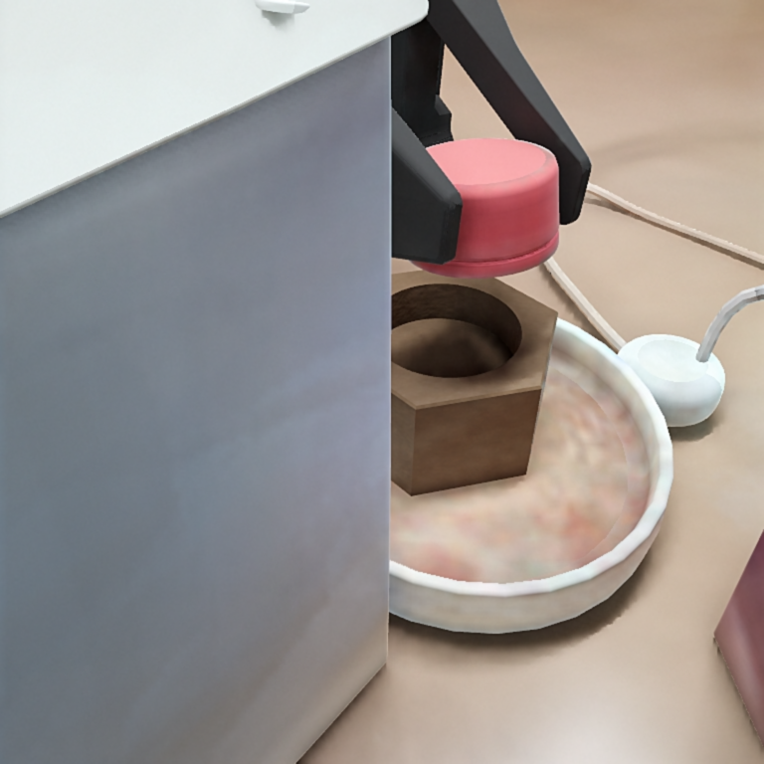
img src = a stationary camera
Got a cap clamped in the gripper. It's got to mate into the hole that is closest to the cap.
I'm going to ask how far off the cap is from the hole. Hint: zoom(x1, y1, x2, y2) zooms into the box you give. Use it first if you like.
zoom(220, 100, 640, 520)
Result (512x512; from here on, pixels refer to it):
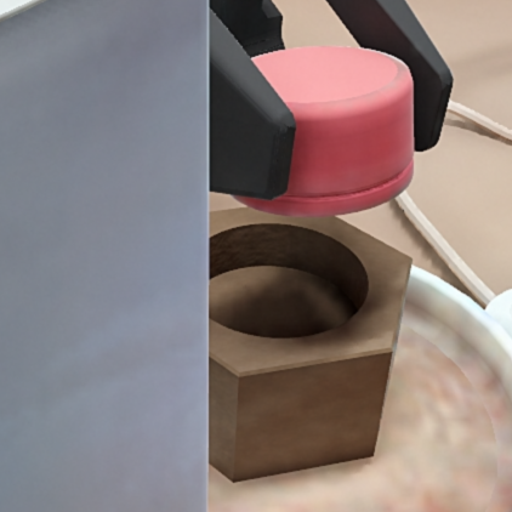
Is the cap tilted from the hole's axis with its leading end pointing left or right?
Right
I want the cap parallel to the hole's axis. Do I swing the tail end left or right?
Right
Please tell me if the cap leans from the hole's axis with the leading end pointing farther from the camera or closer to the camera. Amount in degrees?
Closer, 8°
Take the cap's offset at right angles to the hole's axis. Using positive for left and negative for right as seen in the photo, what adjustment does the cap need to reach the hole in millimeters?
+6 mm
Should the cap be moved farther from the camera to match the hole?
Yes
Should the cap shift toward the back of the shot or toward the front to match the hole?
Toward the back
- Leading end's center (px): (317, 175)
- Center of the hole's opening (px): (275, 277)
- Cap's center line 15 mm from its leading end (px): (315, 90)
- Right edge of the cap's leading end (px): (413, 172)
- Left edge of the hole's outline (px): (183, 269)
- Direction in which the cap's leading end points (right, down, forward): [0.08, 0.83, 0.55]
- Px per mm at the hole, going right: 5.3
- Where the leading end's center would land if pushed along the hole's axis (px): (305, 290)
